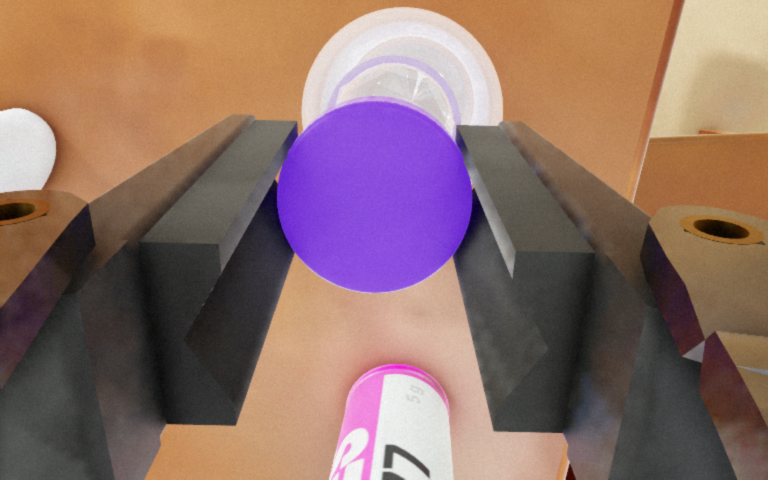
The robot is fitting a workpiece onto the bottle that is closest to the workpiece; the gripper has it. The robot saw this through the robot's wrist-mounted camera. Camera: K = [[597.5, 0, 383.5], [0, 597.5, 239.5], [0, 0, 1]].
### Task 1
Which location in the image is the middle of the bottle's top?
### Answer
(390,129)

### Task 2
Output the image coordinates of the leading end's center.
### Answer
(375,189)

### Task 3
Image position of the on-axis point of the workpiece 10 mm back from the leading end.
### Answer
(374,200)

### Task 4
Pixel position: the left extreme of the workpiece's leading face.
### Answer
(284,189)

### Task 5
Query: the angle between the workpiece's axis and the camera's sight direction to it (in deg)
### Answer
10°

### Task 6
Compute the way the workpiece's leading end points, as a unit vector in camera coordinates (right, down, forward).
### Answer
[0.00, -0.26, 0.97]

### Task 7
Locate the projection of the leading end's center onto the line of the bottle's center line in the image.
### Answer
(382,139)

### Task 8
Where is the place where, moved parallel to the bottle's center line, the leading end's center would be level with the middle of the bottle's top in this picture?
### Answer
(384,170)

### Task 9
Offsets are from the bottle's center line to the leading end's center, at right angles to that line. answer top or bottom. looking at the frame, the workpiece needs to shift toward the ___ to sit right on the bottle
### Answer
top
